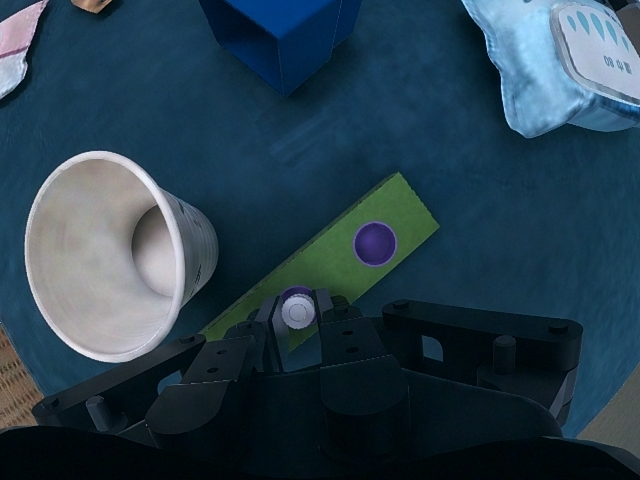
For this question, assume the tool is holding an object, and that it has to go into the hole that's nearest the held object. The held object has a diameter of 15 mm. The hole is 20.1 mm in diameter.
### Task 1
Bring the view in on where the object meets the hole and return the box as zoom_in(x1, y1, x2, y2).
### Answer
zoom_in(250, 260, 350, 360)
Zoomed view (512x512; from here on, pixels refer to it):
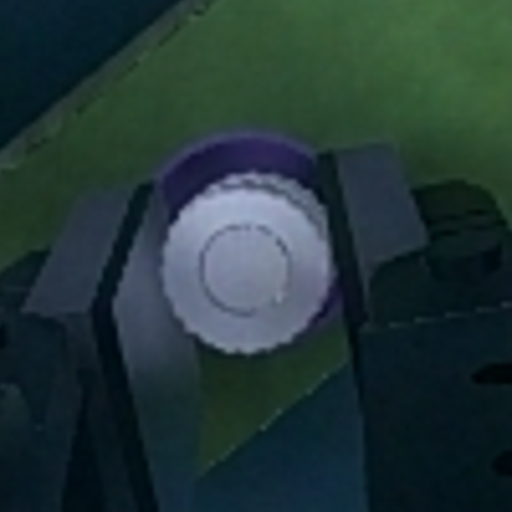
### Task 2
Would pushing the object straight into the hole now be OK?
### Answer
No. Swing the object's tail end 4 deg to the right and 11 deg further from the camera, pivoting on its leading end. Then push it straight in.
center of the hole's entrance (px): (248, 243)
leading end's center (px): (257, 251)
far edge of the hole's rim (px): (248, 345)
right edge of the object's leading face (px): (339, 252)
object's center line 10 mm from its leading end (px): (250, 261)
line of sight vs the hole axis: 15 deg
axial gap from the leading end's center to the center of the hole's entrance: 1.8 mm
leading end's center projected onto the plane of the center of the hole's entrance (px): (257, 246)
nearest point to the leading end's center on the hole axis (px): (248, 249)
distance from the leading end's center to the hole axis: 0.9 mm
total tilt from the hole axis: 11 deg
